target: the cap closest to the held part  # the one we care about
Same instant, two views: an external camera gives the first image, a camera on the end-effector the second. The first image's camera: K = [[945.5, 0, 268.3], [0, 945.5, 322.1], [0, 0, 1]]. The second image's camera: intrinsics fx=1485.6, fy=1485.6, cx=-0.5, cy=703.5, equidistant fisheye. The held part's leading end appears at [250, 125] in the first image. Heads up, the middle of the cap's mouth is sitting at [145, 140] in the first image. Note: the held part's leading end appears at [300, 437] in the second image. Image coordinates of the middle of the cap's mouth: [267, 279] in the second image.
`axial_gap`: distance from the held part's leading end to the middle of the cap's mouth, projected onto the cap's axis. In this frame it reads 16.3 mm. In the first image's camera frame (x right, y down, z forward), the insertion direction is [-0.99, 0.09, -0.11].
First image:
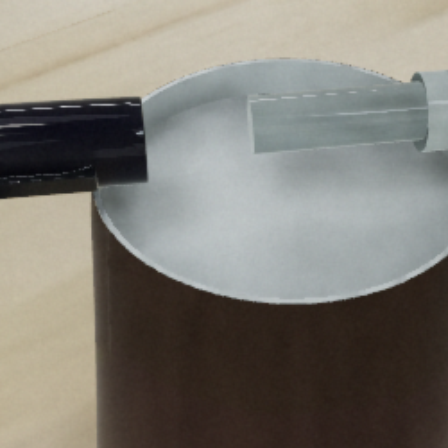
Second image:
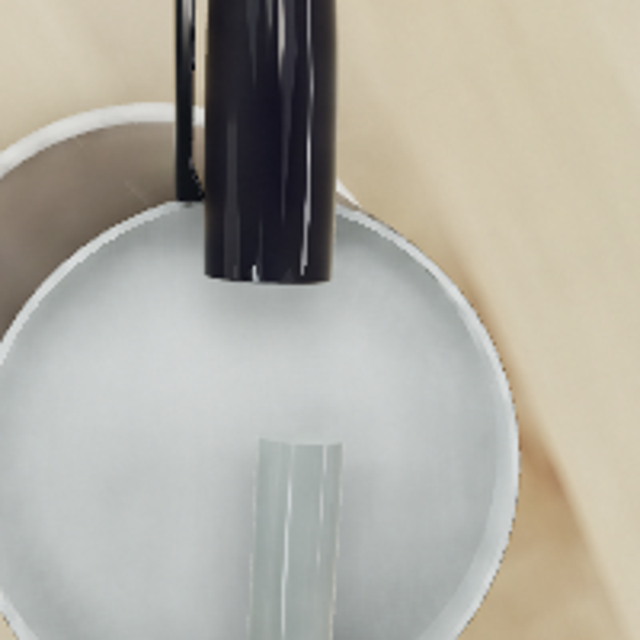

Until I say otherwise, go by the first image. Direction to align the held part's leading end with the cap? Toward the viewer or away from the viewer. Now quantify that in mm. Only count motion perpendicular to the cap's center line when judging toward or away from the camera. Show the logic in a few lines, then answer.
The first image: leading end at [250, 125], cap at [145, 140]
The second image: leading end at [300, 437], cap at [267, 279]
Let g be the gap along the axis, d the offset away from the first image's camera, and s the offset downward in the first image
s ≈ -1.1 mm
In the first image it looks 16.3 mm out along the axis: 1.0 g = 16.3
In the second image it looks 3.9 mm across the axis (right is positive): 0.69 d - 0.73 s = 3.9
Solving: g = 16.3 mm, d = 4.5 mm
Final answer: Toward, 4.5 mm

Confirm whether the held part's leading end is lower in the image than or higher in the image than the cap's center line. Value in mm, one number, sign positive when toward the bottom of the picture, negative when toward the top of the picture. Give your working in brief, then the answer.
Leading end at [250, 125], cap at [145, 140]
Gap along the axis ≈ 16.3 mm
Pushed straight in, it lands at [144, 132]
Its miss has a component of 7.8 px toward the top of the picture
Scale that way ≈ 6.79 px/mm
Offset = 7.8 / 6.79 = 1.1 mm
Final answer: -1.1
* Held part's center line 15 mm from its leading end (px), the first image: [345, 117]
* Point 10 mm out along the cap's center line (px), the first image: [212, 135]
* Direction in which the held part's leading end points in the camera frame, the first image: [-0.99, 0.10, -0.08]
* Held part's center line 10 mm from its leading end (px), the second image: [295, 532]
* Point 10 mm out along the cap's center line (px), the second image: [264, 378]
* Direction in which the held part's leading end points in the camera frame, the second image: [0.01, -0.94, -0.33]
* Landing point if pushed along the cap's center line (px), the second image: [307, 279]

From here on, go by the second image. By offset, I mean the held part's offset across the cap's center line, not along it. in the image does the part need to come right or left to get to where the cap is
left

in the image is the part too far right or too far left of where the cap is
too far right
